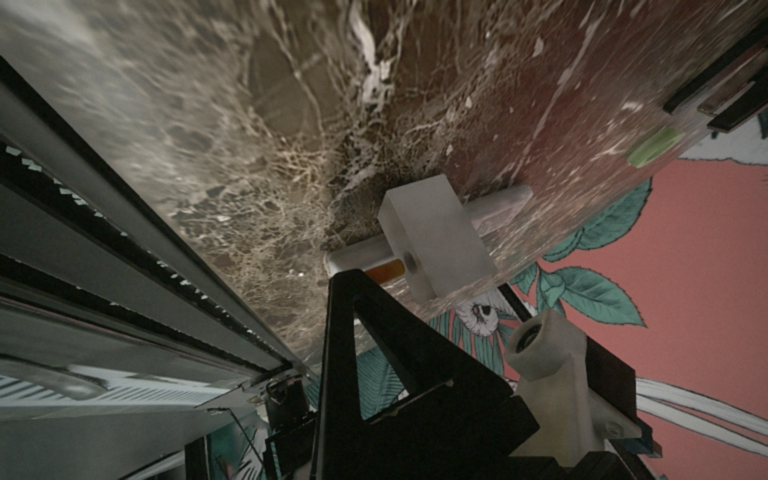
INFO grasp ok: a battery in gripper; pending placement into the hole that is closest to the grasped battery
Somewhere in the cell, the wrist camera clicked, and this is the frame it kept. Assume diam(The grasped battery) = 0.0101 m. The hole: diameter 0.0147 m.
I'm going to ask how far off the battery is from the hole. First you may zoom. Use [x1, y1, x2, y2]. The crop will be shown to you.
[340, 200, 440, 300]
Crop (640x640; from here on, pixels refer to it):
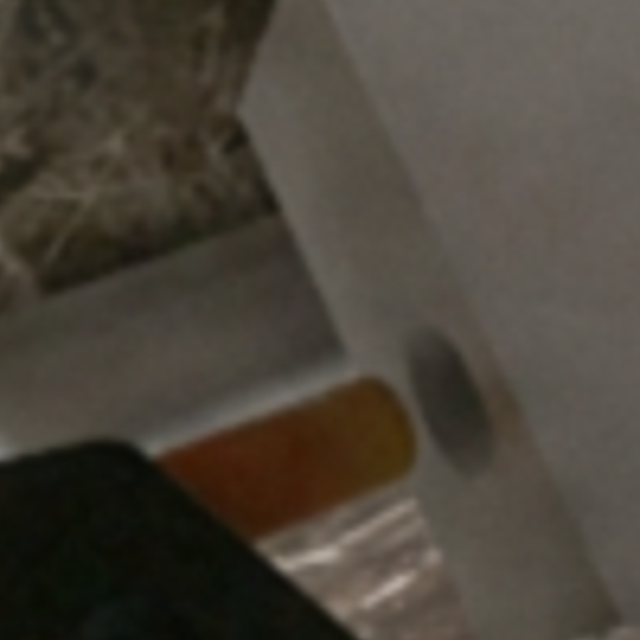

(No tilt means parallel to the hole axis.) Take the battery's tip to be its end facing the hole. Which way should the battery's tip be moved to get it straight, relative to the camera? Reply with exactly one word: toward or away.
toward

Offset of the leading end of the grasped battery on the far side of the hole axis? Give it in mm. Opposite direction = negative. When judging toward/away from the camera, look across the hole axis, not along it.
10.3

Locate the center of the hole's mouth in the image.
(448, 402)

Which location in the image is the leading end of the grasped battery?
(393, 422)

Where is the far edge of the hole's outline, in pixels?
(420, 413)

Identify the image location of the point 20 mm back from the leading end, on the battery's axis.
(208, 499)

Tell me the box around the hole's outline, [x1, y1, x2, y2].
[405, 320, 494, 484]

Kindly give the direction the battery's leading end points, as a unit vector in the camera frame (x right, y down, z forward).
[0.81, -0.26, 0.52]

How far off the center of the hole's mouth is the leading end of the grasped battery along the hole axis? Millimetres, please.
1.7 mm

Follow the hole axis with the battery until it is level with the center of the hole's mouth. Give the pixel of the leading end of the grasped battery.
(409, 416)

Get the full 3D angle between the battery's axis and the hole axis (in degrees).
14°
